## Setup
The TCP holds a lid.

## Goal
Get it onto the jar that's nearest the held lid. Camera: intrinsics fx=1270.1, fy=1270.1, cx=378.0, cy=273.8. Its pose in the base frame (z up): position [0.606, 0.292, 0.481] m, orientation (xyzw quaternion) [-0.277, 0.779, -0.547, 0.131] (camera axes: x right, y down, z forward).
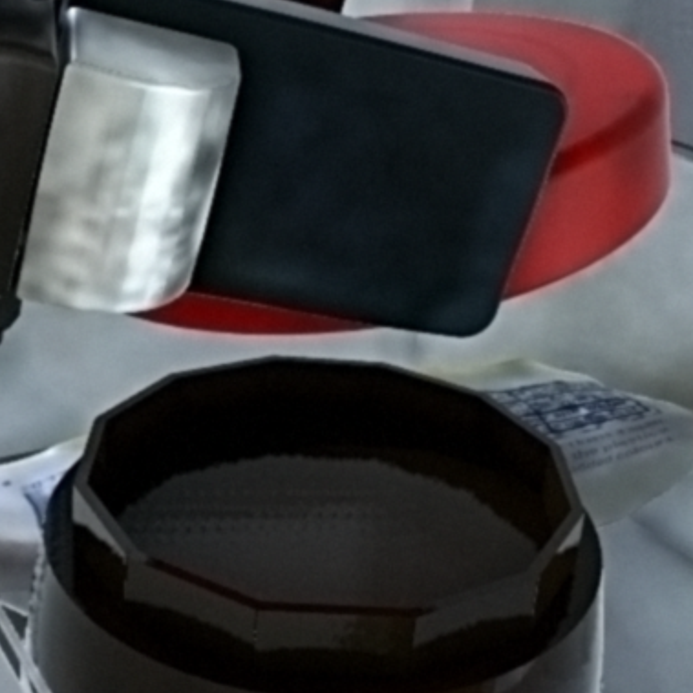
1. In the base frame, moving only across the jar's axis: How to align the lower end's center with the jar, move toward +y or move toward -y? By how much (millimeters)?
0 mm
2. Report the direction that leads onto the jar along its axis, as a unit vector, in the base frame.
[0.00, 0.00, -1.00]
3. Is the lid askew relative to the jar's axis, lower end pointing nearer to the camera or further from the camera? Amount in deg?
further, 4°
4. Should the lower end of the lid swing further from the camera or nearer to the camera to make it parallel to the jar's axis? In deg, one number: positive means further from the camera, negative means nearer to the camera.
-4
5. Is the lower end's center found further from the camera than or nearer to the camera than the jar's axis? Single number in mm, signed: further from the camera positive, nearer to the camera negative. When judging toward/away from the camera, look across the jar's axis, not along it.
1
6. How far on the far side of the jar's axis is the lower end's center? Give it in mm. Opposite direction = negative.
1
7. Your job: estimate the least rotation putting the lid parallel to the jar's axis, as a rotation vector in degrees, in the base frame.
[10, -8, 0]
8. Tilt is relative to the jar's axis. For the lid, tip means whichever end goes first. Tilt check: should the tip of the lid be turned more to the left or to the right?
left
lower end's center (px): [358, 190]
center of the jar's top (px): [332, 462]
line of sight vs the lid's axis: 69°
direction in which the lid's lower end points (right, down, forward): [0.11, 0.90, 0.43]
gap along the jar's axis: 32 mm
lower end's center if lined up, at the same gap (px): [358, 192]
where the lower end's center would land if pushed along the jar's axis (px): [332, 459]
